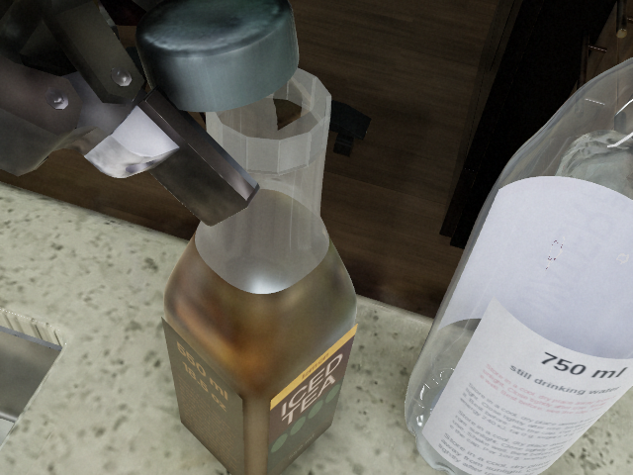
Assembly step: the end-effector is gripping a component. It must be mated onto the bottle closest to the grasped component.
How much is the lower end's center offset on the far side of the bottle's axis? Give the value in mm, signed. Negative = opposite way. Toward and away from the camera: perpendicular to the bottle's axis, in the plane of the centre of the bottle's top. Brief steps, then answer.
Lower end at [224, 68], bottle at [269, 100]
Gap along the axis ≈ 7.3 mm
Pushed straight on, it lands at [225, 90]
Its miss has a component of 8.7 px away from the camera
Scale that way ≈ 2.3 px/mm
Offset = 8.7 / 2.3 = 3.8 mm
So: 3.8
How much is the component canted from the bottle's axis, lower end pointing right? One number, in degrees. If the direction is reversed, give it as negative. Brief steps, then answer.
Lower end at [224, 68]
10 mm back along its center line: [215, 34]
If it were straight, that would be at [223, 36]
The difference has a component of 7.9 px left
At about 3.89 px/mm, that's 7.9 / 3.89 = 2.0 mm
Its tail end leans asin(2.0 / 10) = 12° that way, so its lower end points right
So: 12
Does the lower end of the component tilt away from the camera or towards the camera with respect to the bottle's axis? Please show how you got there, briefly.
Lower end at [224, 68]
10 mm back along its center line: [215, 34]
If it were straight, that would be at [223, 36]
The difference has a component of 2.2 px away from the camera
At about 2.25 px/mm, that's 2.2 / 2.25 = 1.0 mm
Its tail end leans asin(1.0 / 10) = 6° that way, so its lower end points towards the camera
So: towards
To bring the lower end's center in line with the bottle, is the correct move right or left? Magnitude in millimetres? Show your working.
Lower end at [224, 68], bottle at [269, 100]
Gap along the axis ≈ 7.3 mm
Pushed straight on, it lands at [225, 90]
Its miss has a component of 44.4 px left
Scale that way ≈ 3.61 px/mm
Offset = 44.4 / 3.61 = 12.3 mm
So: right, 12.3 mm
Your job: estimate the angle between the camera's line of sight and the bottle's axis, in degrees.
51°
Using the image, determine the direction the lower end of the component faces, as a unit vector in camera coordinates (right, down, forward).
[0.12, 0.69, 0.71]
